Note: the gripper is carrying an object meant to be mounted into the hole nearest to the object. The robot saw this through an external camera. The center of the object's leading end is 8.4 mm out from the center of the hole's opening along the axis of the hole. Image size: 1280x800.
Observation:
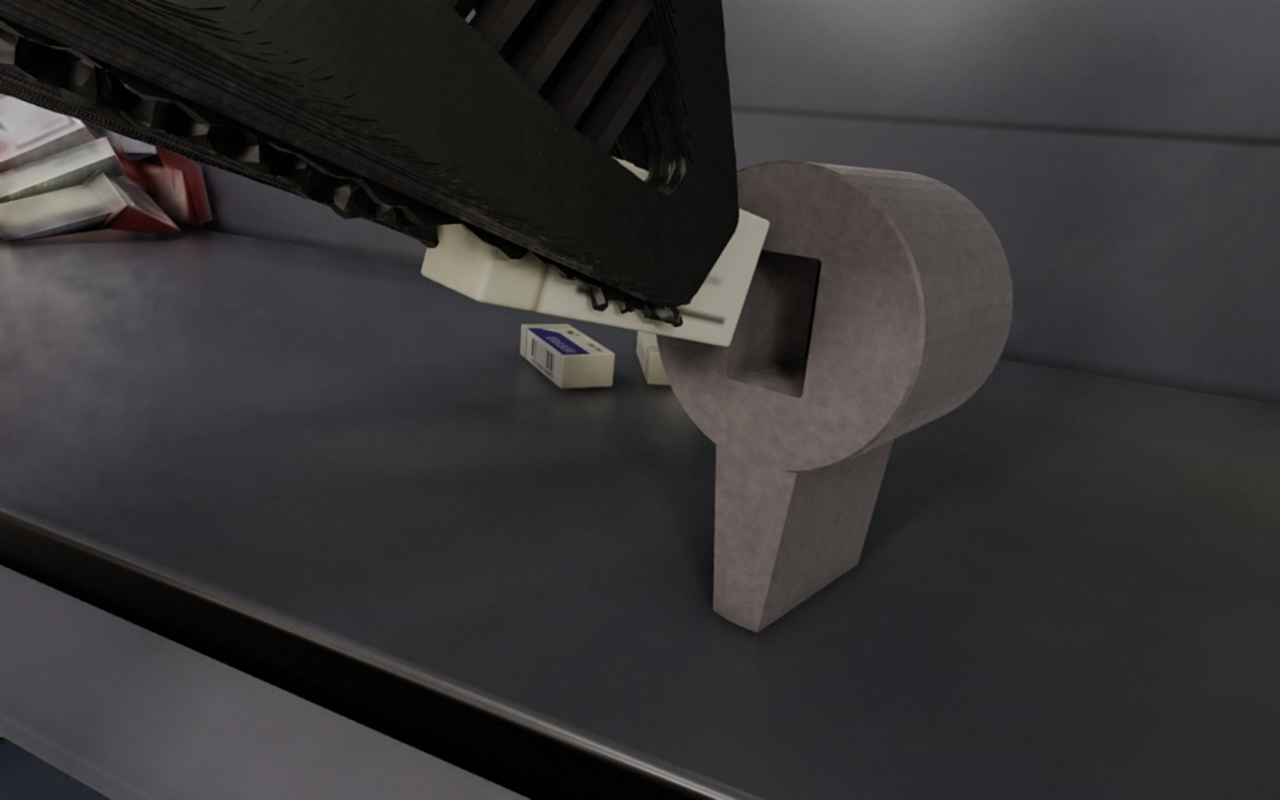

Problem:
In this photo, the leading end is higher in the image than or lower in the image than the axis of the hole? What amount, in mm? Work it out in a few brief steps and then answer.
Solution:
Leading end at (719, 275), hole at (771, 322)
Gap along the axis ≈ 8.4 mm
Pushed straight in, it lands at (754, 272)
Its miss has a component of 51.2 px toward the top of the picture
Scale that way ≈ 7.11 px/mm
Offset = 51.2 / 7.11 = 7.2 mm
So: higher, 7.2 mm
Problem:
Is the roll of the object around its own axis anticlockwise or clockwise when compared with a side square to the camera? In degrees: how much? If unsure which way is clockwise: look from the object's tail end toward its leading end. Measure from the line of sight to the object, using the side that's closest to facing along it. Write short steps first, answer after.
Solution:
Across its leading end, its midline runs from (700, 336) to (740, 213)
Square to the camera, that would run from (701, 336) to (739, 213)
So it's rolled about 1° clockwise
So: clockwise, 1°
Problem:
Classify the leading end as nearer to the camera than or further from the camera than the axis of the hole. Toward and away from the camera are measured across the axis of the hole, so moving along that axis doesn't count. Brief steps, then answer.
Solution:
Leading end at (719, 275), hole at (771, 322)
Gap along the axis ≈ 8.4 mm
Pushed straight in, it lands at (754, 272)
Its miss has a component of 10.9 px further from the camera
Scale that way ≈ 6.01 px/mm
Offset = 10.9 / 6.01 = 1.8 mm
So: further
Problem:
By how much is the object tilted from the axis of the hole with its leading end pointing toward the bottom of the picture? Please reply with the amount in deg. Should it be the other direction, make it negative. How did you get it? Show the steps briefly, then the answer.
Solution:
Leading end at (719, 275)
10 mm back along its center line: (673, 262)
If it were straight, that would be at (673, 280)
The difference has a component of 17.6 px toward the top of the picture
At about 8.08 px/mm, that's 17.6 / 8.08 = 2.2 mm
Its tail end leans asin(2.2 / 10) = 13° that way, so its leading end points toward the bottom of the picture
So: +13
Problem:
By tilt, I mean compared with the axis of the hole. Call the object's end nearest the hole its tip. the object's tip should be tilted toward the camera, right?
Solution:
yes
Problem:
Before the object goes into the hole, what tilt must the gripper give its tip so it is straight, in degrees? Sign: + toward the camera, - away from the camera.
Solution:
+2°
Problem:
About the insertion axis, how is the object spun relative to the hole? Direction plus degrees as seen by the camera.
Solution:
CW 6°
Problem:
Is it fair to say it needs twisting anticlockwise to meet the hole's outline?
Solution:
Yes
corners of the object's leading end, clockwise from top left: (709, 205), (772, 221), (730, 348), (671, 325)
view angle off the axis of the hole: 33°
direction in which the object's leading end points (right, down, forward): [0.65, 0.05, 0.76]
